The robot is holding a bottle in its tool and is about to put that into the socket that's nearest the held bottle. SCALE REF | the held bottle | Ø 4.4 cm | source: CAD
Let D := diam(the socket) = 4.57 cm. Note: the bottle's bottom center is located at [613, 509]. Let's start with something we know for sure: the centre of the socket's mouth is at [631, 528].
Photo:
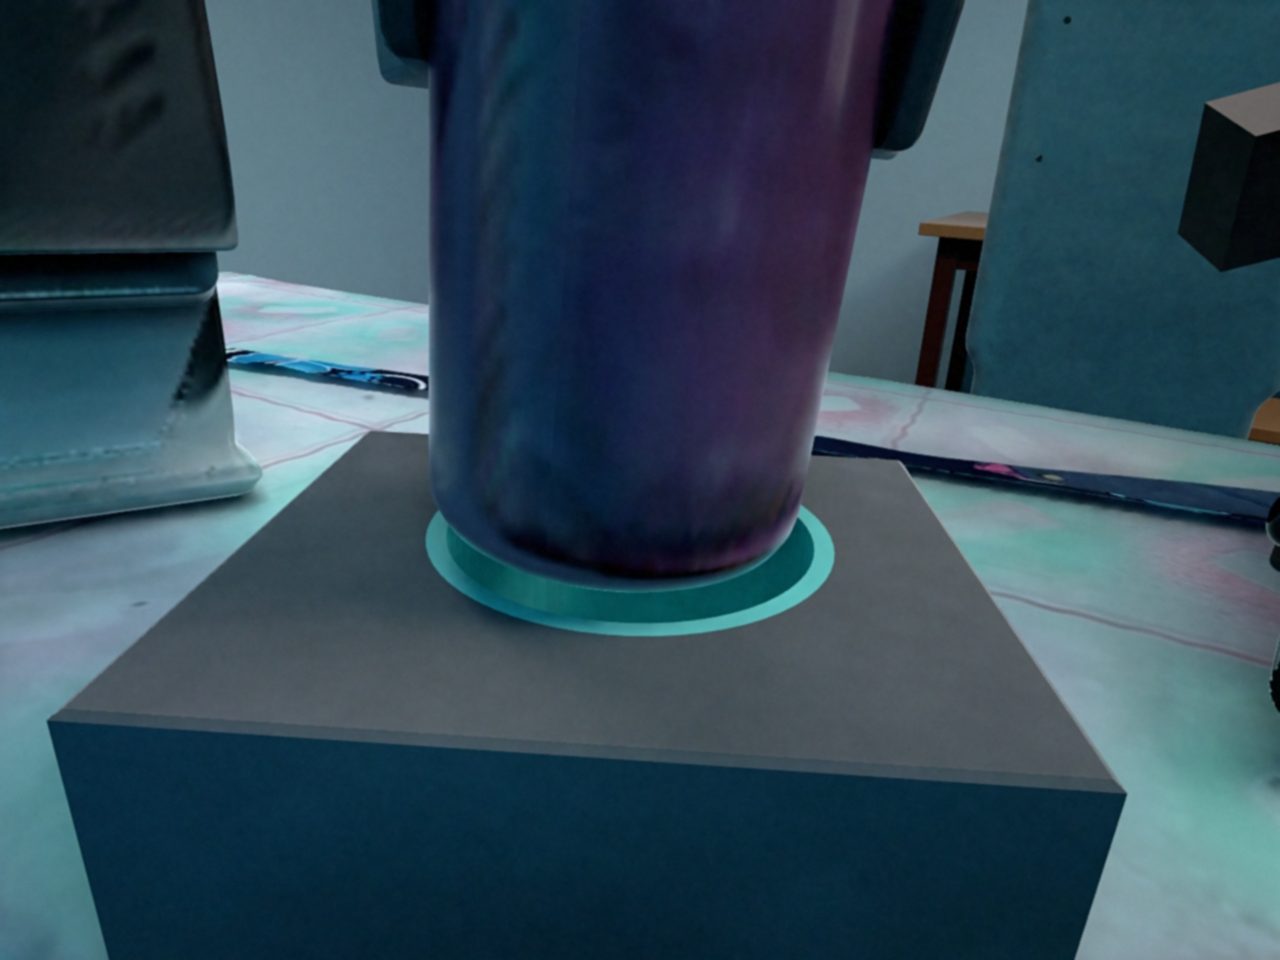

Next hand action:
Swing the bottle's top 4° left and 3° away from the camera, pivoting on its bottom. Move the bottle 2.4 mm right and 2.1 mm away from the camera. Then guide it straight in.
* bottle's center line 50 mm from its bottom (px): [659, 57]
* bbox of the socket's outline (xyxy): [446, 464, 813, 622]
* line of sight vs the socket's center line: 65°
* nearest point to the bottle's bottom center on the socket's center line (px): [632, 503]
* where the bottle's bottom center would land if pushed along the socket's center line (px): [612, 534]
